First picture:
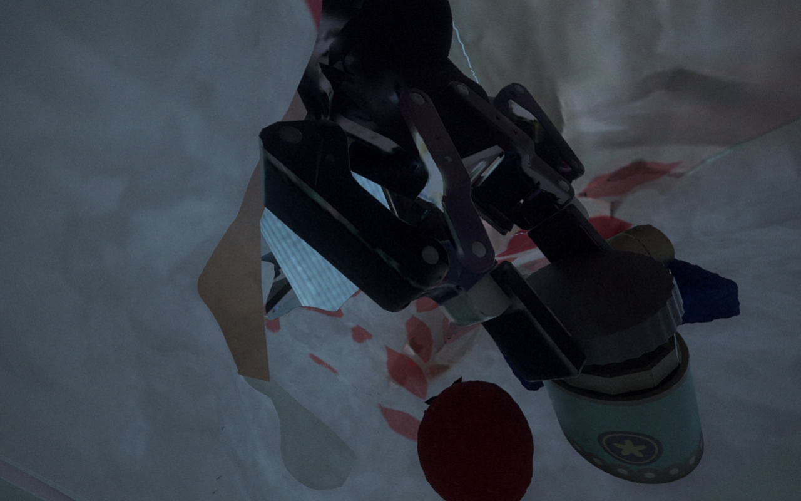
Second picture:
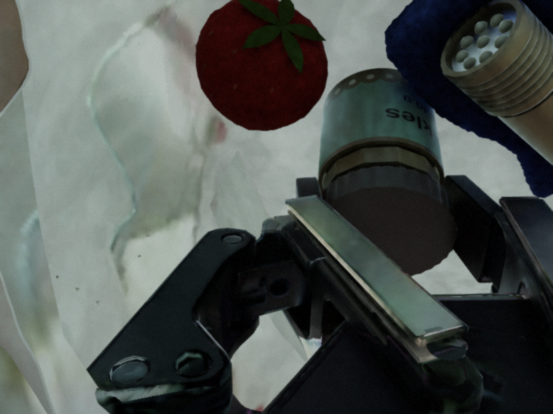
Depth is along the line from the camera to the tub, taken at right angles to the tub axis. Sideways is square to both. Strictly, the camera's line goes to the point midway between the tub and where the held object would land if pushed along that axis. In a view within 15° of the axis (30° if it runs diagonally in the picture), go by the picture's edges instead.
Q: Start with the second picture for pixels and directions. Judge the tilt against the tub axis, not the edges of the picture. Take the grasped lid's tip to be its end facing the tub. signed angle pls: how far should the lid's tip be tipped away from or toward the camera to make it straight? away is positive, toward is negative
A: -6°

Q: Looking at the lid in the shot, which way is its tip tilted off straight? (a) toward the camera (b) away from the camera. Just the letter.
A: b

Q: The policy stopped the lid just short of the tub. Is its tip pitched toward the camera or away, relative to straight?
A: Its tip is pitched away from the camera.
